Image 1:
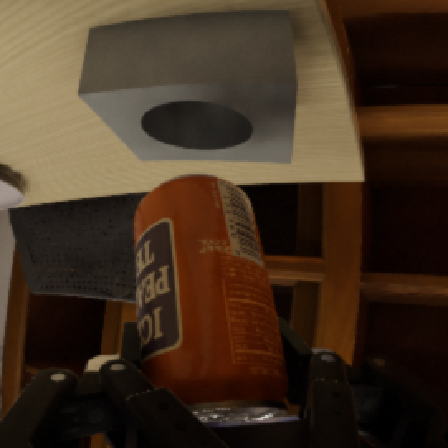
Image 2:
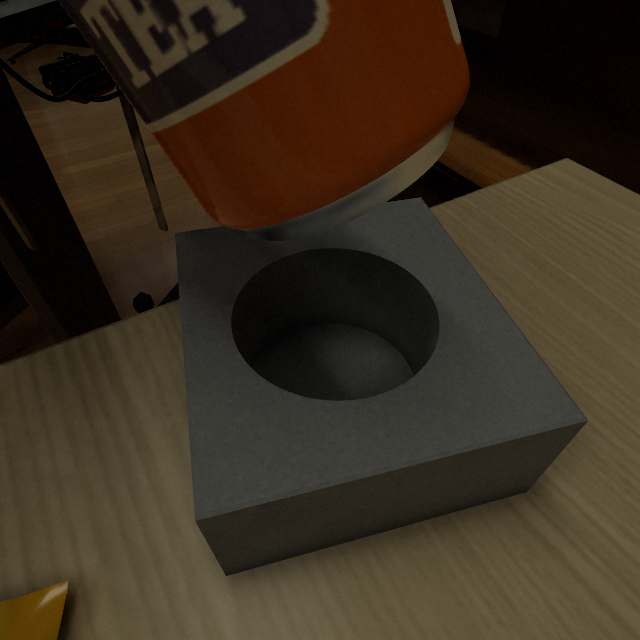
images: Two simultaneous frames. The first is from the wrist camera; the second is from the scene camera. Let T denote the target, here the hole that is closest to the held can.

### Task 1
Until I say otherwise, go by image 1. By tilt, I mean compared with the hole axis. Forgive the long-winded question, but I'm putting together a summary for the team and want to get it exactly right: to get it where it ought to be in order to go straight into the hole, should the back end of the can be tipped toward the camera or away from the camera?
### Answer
Away
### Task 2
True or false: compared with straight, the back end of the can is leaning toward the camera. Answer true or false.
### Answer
true
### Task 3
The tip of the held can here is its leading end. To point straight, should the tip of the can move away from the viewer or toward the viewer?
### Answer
toward
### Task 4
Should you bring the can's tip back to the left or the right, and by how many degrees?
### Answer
The right, 10°
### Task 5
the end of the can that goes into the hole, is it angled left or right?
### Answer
left
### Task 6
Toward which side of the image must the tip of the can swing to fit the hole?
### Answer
Right
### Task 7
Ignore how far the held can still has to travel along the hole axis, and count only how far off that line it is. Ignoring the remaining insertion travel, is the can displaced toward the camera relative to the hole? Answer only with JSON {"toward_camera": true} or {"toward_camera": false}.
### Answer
{"toward_camera": false}
